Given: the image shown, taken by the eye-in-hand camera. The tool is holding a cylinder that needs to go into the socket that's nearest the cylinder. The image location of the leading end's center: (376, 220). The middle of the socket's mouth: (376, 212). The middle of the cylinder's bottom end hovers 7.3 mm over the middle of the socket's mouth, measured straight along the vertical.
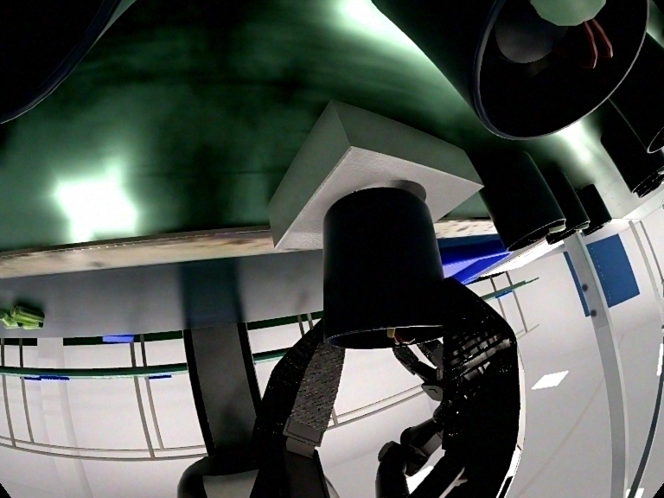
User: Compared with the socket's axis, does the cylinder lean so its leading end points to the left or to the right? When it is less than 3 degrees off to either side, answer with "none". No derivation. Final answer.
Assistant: Right
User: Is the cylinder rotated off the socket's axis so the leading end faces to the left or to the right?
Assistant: Right
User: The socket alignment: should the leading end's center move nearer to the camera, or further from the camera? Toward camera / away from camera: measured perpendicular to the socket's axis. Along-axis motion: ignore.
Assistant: Further
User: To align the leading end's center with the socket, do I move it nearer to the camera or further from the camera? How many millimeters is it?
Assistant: Further, 5.3 mm
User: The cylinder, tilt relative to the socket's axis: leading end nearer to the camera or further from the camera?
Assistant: Further
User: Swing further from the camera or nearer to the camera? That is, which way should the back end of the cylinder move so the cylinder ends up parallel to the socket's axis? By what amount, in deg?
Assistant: Further, 10 degrees
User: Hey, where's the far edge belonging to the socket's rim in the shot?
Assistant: (382, 231)
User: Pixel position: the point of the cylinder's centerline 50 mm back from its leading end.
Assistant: (385, 303)
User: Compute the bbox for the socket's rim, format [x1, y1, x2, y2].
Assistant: [323, 179, 426, 237]
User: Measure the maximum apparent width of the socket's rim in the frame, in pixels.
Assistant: 108 px
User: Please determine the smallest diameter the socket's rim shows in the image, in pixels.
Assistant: 48 px
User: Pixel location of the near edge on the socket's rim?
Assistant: (366, 186)
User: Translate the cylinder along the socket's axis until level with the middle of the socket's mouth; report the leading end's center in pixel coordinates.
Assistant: (372, 209)
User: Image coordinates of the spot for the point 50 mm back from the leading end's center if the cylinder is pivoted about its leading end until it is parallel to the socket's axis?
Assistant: (404, 302)
